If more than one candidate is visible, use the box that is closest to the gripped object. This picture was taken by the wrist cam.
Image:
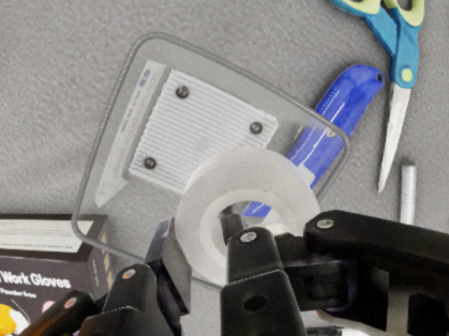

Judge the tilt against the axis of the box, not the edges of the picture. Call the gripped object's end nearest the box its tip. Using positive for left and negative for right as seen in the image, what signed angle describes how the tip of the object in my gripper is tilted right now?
-7°
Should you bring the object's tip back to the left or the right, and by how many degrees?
The left, 7°
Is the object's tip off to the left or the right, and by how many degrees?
The right, 7°
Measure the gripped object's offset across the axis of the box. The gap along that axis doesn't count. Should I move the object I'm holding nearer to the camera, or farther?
I should move it nearer.
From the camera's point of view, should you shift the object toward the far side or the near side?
The near side
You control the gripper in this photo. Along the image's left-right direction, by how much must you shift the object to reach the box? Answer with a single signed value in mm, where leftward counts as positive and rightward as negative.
+15.3 mm
